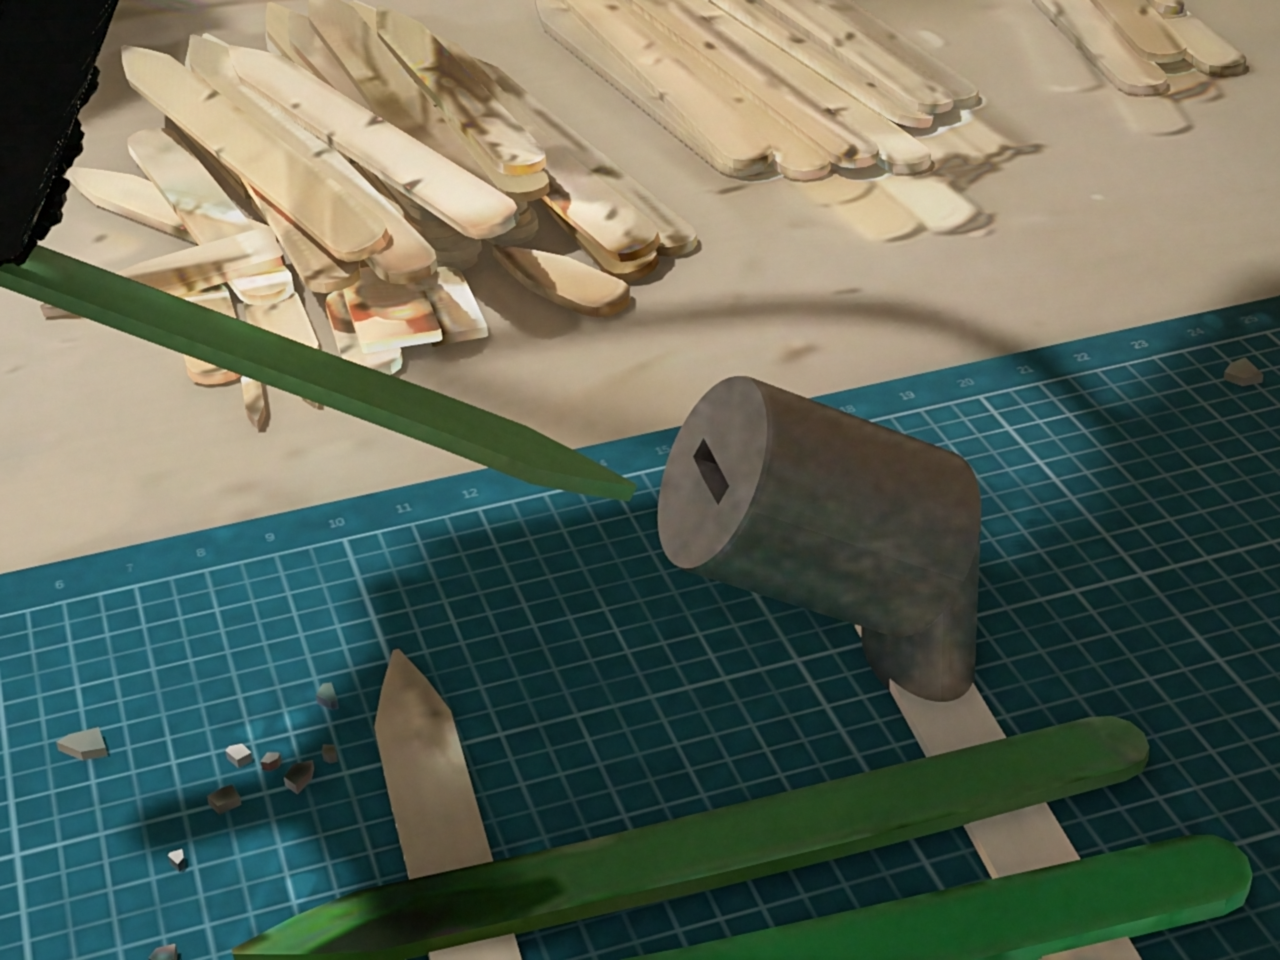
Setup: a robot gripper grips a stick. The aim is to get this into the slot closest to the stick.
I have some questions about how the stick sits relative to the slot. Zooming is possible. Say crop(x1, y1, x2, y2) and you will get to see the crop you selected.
crop(390, 150, 930, 690)
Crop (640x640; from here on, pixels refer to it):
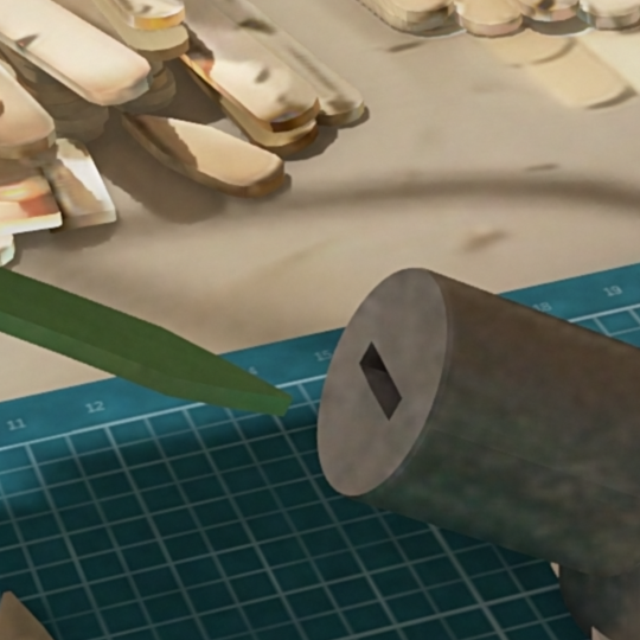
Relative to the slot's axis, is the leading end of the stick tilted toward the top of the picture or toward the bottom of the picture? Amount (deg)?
1.6 degrees down
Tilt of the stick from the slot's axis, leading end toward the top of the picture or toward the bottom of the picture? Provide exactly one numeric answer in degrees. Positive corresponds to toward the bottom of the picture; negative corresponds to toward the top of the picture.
1.6
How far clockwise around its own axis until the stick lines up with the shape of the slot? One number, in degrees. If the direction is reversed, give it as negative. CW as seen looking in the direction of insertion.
-0.1
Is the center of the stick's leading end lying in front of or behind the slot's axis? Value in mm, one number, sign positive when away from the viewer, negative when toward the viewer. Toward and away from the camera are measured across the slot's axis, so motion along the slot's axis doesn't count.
6.4
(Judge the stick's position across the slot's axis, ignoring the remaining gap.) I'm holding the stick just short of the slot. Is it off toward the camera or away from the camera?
It's off away from the camera.
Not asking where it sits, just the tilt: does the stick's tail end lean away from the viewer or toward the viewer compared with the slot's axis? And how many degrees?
0.8 degrees away
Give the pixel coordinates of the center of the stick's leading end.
[288, 406]
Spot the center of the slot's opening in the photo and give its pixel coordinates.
[379, 380]
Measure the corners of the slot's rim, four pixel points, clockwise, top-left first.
[372, 340], [402, 398], [388, 422], [358, 363]
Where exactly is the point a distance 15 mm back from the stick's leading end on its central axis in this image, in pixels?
[158, 358]
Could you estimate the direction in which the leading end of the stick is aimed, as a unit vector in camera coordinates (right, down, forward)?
[0.85, 0.31, 0.42]
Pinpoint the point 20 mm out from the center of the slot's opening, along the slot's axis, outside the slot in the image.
[205, 321]
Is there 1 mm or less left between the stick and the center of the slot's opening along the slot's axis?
No
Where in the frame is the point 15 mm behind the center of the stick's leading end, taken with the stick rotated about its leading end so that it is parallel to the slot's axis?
[157, 363]
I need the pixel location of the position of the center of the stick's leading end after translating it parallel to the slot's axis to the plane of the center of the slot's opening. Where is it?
[335, 421]
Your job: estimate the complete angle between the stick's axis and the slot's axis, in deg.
1.8
